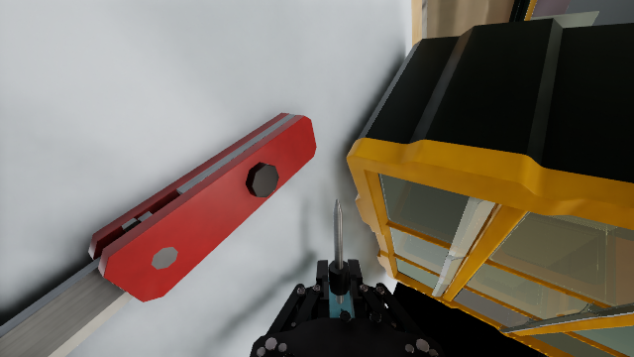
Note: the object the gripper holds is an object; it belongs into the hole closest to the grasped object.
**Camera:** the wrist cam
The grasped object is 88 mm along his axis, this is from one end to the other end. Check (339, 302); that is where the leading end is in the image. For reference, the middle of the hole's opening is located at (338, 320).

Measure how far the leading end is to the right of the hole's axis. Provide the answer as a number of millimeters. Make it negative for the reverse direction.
0.7
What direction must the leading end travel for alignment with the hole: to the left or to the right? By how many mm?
0.7 mm left
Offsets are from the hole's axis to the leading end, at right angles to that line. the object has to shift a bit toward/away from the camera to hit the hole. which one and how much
toward, 6.4 mm
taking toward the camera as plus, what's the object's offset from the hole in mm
-6.4 mm
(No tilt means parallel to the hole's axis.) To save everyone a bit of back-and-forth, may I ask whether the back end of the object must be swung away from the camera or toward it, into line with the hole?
Toward
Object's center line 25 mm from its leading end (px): (339, 277)
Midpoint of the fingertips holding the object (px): (337, 265)
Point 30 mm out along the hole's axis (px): (338, 296)
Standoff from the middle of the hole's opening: 12.4 mm
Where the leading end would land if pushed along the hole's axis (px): (339, 311)
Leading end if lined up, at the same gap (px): (338, 311)
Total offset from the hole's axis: 6.4 mm
